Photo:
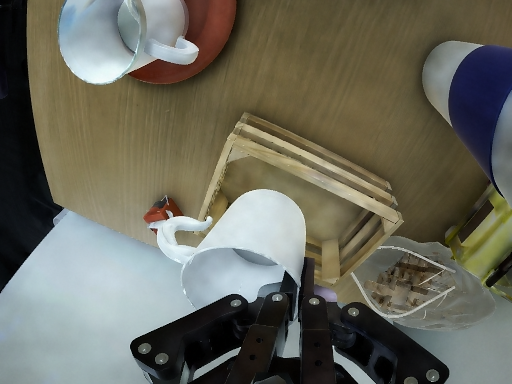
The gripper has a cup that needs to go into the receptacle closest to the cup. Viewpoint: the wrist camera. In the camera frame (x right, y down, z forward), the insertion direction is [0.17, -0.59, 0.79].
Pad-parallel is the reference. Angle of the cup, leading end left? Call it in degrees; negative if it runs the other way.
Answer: 0
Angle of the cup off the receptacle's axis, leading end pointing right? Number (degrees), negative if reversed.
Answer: 3
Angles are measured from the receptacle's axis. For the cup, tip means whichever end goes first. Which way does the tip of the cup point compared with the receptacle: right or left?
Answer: Right
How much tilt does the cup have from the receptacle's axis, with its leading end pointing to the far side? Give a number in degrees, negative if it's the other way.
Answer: 13
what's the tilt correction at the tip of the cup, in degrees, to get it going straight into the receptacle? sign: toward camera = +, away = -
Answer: +13°
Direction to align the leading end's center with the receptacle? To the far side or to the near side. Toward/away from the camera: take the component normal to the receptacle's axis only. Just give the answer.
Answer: far side
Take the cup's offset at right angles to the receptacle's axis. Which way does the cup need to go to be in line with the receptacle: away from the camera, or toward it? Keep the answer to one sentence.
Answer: It needs to go away from the camera.
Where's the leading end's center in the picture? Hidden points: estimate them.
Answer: (266, 225)
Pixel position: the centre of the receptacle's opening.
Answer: (293, 229)
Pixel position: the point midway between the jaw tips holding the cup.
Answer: (302, 270)
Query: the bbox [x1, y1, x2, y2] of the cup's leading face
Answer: [228, 189, 305, 256]
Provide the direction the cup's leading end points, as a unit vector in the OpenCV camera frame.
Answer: [0.22, -0.39, 0.89]
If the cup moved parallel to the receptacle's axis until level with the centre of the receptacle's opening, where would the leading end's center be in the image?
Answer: (267, 218)
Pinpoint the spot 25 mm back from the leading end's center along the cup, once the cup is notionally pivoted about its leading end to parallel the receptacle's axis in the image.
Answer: (261, 248)
